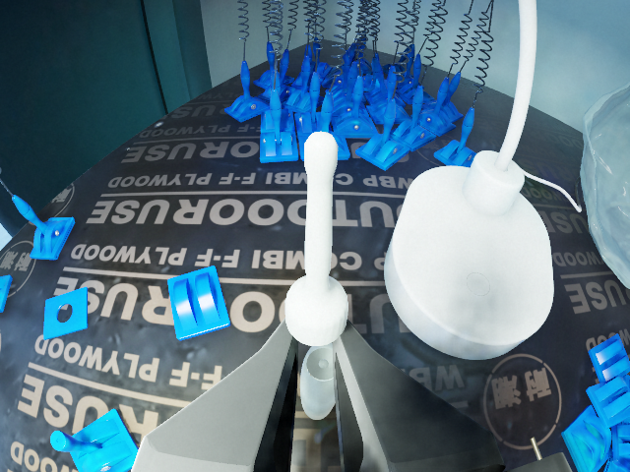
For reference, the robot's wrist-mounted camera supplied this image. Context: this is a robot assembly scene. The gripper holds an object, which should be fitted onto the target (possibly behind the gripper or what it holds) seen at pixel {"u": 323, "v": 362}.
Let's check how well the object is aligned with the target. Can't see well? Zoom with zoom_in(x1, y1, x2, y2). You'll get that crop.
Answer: zoom_in(250, 260, 380, 390)
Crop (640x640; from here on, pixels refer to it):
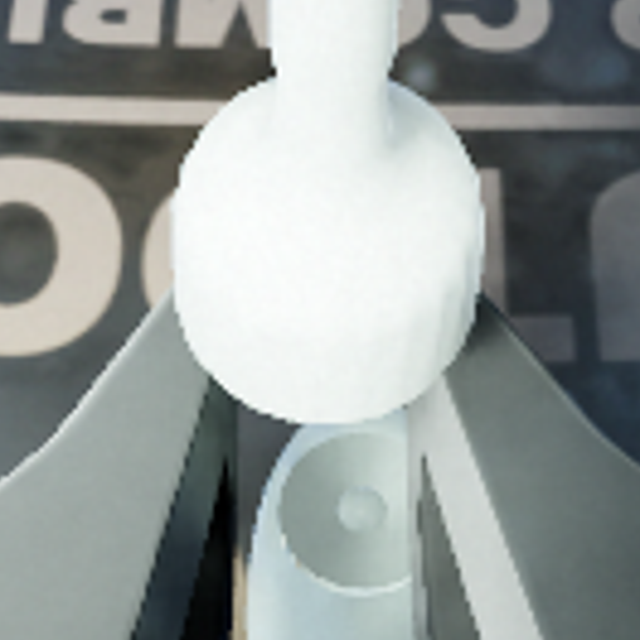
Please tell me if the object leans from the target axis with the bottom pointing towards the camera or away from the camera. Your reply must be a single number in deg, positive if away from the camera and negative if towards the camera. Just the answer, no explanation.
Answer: -2
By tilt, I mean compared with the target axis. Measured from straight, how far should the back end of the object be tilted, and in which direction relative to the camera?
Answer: 2°, toward the camera
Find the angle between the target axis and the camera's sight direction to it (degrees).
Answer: 16 degrees
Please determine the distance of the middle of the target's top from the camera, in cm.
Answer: 12.7 cm
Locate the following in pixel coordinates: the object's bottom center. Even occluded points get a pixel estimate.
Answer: [326, 288]
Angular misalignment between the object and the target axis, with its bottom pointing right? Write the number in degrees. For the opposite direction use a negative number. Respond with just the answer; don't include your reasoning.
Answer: 1
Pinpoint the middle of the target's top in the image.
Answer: [363, 504]
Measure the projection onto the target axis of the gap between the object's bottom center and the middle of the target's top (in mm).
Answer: 35.1 mm
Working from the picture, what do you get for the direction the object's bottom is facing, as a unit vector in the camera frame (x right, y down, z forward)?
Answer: [-0.01, 0.65, 0.76]
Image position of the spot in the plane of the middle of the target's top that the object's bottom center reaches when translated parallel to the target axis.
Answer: [313, 463]
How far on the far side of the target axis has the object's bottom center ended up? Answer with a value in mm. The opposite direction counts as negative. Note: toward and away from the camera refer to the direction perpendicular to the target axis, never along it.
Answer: 3.0
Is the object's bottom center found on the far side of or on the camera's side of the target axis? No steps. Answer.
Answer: far side
